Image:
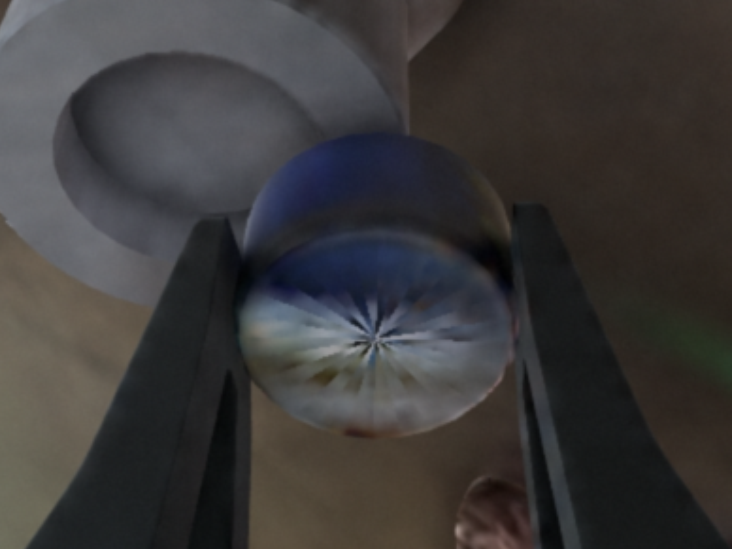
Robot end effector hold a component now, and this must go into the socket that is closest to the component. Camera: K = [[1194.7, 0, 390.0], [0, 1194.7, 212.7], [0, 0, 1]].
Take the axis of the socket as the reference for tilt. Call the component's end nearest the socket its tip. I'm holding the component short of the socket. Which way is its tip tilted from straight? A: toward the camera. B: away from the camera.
B
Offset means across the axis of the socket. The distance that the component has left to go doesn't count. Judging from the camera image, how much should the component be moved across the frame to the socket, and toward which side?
21.9 mm toward the left
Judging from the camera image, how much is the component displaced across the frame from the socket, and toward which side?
21.9 mm toward the right
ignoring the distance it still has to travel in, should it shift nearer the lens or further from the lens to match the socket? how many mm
nearer the lens, 3.8 mm
